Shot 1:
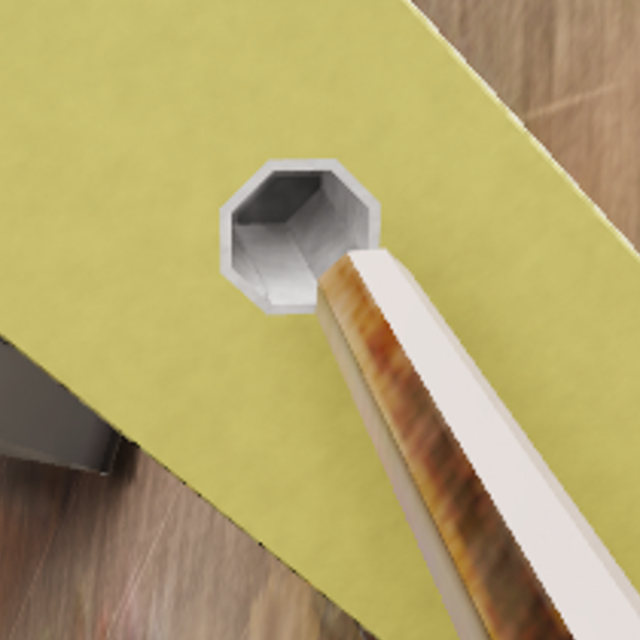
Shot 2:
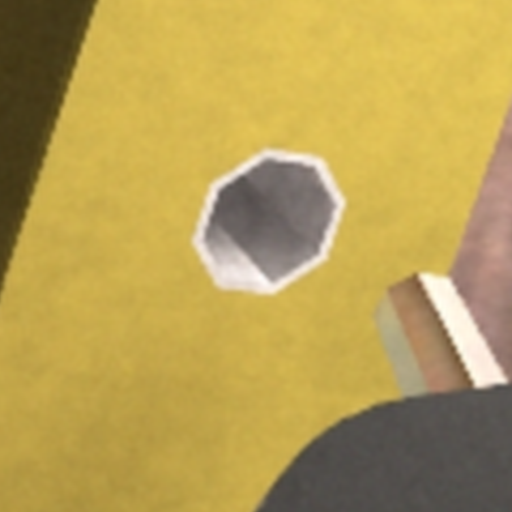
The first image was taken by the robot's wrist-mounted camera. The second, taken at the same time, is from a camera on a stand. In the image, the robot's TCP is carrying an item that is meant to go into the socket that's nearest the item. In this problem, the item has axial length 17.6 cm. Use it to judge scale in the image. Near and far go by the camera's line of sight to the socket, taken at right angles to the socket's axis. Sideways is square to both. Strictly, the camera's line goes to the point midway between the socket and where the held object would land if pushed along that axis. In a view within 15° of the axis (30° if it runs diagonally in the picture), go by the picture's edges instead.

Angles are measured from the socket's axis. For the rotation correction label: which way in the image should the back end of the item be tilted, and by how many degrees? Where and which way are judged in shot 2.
Right, 13°
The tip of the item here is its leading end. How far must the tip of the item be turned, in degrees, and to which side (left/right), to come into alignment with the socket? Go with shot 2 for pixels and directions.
13 degrees, left
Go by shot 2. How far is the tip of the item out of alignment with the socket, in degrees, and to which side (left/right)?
13 degrees, right
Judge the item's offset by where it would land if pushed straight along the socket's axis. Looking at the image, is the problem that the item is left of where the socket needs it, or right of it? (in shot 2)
It's right of it.
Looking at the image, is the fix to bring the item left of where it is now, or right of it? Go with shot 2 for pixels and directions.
The fix is to bring it left.
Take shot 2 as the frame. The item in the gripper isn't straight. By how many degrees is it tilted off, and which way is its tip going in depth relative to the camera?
4°, tip toward the camera
